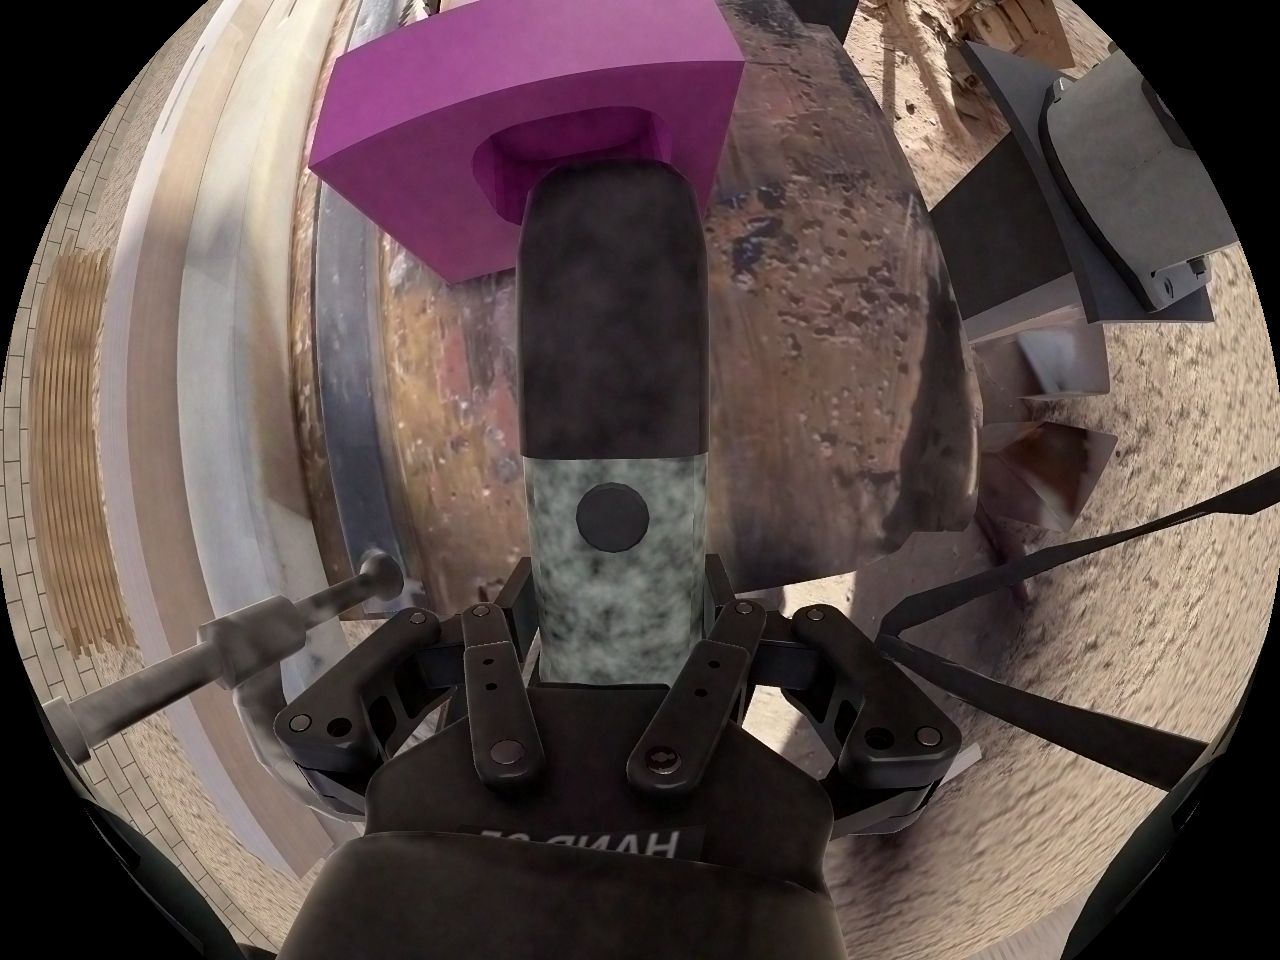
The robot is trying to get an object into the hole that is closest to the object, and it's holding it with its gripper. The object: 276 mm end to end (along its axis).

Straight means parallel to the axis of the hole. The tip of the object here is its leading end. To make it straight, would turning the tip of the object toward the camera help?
No
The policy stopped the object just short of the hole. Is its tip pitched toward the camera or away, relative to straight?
Its tip is pitched toward the camera.
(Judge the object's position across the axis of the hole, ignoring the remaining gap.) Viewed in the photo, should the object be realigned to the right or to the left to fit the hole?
Left
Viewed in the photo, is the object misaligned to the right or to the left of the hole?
Right
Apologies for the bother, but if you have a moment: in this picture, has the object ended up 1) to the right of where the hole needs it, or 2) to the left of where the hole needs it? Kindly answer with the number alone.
1
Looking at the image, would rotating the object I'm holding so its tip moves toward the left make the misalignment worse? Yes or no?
No
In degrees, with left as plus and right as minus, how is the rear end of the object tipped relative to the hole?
+8°
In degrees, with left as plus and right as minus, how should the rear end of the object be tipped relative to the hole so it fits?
-8°
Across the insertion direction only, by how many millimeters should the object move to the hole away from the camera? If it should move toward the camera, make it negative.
-3.2 mm
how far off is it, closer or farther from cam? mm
farther, 3.2 mm
